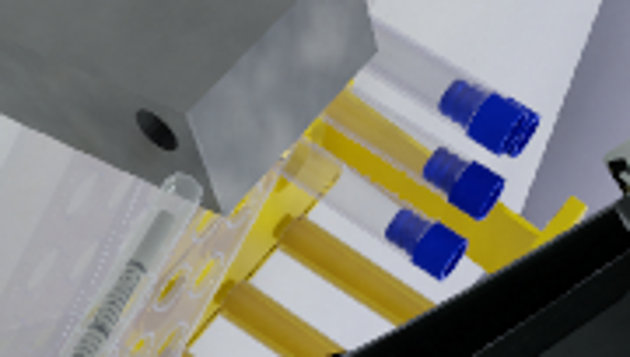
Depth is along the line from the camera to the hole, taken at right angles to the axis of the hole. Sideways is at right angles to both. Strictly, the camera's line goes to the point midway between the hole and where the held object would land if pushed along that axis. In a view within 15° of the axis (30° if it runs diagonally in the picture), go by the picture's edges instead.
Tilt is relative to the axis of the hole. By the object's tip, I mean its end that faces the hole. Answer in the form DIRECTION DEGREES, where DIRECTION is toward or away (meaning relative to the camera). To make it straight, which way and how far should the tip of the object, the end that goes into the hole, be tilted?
toward 19
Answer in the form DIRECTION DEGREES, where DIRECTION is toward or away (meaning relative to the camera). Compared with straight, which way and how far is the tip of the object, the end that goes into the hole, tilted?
away 19
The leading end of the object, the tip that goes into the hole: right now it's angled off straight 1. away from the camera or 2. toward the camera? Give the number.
1
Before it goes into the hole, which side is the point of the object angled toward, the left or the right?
It's angled toward the left.
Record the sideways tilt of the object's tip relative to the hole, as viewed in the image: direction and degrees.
Left, 9°
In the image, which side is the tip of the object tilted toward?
Left
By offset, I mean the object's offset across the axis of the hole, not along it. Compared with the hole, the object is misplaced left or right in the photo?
Right
